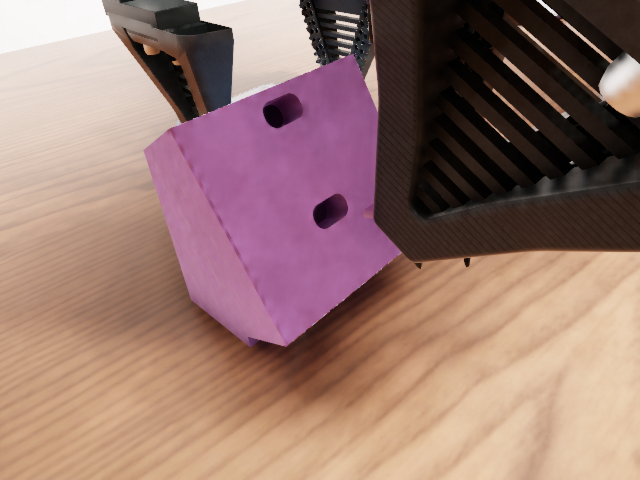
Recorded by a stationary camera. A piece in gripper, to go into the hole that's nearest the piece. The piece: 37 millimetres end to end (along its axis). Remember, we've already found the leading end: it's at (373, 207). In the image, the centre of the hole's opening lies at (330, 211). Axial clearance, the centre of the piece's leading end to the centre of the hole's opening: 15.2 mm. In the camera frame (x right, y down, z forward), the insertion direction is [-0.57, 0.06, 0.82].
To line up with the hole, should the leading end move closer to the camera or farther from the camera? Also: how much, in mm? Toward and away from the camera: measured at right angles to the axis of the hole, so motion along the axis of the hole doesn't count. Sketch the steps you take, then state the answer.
Leading end at (373, 207), hole at (330, 211)
Gap along the axis ≈ 15.2 mm
Pushed straight in, it lands at (338, 213)
Its miss has a component of 6.9 px farther from the camera
Scale that way ≈ 2.74 px/mm
Offset = 6.9 / 2.74 = 2.5 mm
Answer: Closer, 2.5 mm

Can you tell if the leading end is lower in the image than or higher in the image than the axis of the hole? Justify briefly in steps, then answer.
Leading end at (373, 207), hole at (330, 211)
Gap along the axis ≈ 15.2 mm
Pushed straight in, it lands at (338, 213)
Its miss has a component of 3.8 px down in the image
Scale that way ≈ 3.44 px/mm
Offset = 3.8 / 3.44 = 1.1 mm
Answer: Lower

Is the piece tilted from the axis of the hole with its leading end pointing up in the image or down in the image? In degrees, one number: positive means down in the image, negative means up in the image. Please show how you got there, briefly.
Leading end at (373, 207)
10 mm back along its center line: (402, 212)
If it were straight, that would be at (399, 203)
The difference has a component of 9.6 px down in the image
At about 4.03 px/mm, that's 9.6 / 4.03 = 2.4 mm
Its rear end leans asin(2.4 / 10) = 14° that way, so its leading end points up in the image
Answer: -14
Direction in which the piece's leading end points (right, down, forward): [-0.66, -0.17, 0.73]
